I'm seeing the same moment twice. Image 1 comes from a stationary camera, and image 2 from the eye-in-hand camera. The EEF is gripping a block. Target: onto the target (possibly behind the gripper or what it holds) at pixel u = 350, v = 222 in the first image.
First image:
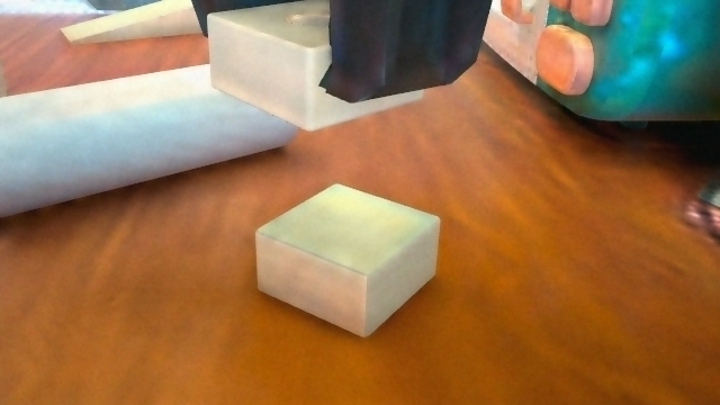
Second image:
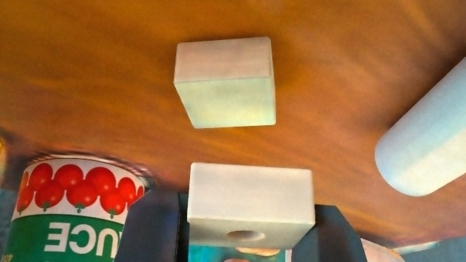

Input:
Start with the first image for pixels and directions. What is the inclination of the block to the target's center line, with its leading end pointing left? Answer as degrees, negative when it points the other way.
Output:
0
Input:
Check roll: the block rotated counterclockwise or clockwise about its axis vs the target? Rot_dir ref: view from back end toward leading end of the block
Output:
Clockwise
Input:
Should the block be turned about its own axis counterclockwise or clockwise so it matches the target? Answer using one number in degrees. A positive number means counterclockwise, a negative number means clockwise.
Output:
12
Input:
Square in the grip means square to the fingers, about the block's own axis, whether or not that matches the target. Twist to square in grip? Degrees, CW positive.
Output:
+3°
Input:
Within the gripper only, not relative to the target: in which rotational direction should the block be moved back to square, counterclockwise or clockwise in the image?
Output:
Clockwise
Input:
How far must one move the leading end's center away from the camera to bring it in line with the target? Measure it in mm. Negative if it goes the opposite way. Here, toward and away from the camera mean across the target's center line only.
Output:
-0.6
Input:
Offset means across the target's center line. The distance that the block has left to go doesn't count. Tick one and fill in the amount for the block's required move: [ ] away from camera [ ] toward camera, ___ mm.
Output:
Toward camera, 0.6 mm
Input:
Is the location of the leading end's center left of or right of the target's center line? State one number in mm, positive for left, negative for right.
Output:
7.4
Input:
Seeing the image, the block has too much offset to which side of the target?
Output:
The left
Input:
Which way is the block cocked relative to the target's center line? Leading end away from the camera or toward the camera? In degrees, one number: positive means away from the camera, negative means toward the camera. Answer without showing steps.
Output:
0
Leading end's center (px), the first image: (316, 93)
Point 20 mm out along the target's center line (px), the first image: (352, 136)
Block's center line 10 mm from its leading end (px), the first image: (317, 43)
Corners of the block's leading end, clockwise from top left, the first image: (209, 87), (322, 63), (425, 99), (309, 134)
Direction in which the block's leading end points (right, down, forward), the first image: [-0.04, 0.89, 0.46]
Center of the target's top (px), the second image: (228, 106)
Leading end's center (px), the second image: (246, 184)
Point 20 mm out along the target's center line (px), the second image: (226, 162)
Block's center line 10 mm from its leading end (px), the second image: (245, 219)
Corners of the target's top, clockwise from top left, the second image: (171, 82), (271, 76), (276, 125), (193, 129)
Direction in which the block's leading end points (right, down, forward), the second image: [0.03, -0.89, 0.46]
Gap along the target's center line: 28.7 mm
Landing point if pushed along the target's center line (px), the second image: (246, 98)
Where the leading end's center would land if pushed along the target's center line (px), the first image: (316, 220)
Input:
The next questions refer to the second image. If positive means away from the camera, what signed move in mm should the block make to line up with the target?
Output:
+4.6 mm
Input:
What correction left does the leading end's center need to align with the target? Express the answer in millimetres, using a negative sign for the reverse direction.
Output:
5.8
